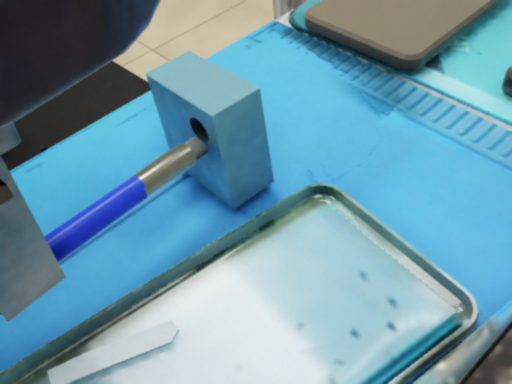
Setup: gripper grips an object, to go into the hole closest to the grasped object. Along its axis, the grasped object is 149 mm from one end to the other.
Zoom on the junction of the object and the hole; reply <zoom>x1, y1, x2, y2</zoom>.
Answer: <zoom>120, 90, 240, 210</zoom>
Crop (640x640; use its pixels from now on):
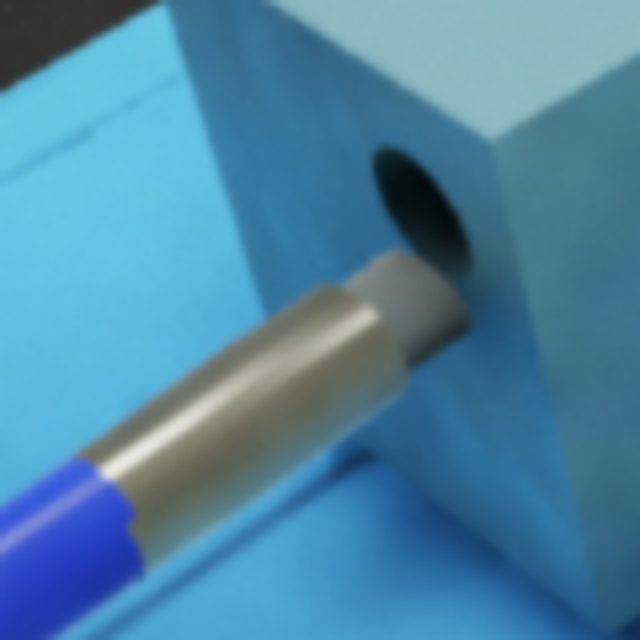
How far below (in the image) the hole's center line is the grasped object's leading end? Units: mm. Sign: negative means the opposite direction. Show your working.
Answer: Leading end at [426, 293], hole at [422, 214]
Gap along the axis ≈ 1.8 mm
Pushed straight in, it lands at [448, 279]
Its miss has a component of 69.0 px down in the image
Scale that way ≈ 15.26 px/mm
Offset = 69.0 / 15.26 = 4.5 mm
Answer: +4.5
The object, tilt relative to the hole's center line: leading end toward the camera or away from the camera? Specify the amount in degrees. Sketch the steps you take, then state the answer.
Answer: If it were straight, the object would be seen about 69° from end-on
It's seen about 63° from end-on
Its rear end leans 69 - 63 = 6° toward the camera, so its leading end points away from the camera
Answer: away, 6°
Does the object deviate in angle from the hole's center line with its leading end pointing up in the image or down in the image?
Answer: up
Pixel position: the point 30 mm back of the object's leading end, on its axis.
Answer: [71, 543]
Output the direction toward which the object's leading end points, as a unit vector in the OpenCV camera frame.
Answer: [0.67, -0.55, 0.49]
